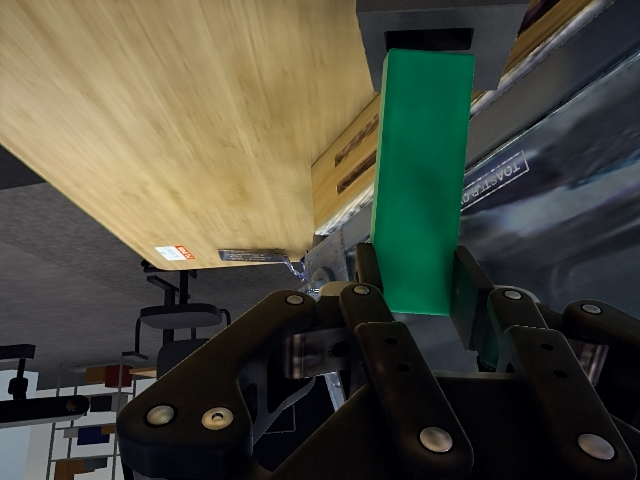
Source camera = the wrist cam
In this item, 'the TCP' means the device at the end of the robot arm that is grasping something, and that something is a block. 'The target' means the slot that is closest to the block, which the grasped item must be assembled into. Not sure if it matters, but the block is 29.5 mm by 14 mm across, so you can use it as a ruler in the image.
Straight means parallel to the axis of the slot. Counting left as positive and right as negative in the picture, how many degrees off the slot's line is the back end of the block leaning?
2°
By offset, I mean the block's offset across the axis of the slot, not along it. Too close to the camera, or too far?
Too close.
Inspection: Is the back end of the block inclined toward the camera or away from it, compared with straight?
The back end is inclined 10° away from the camera.
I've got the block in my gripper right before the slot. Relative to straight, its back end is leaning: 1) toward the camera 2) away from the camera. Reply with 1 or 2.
2
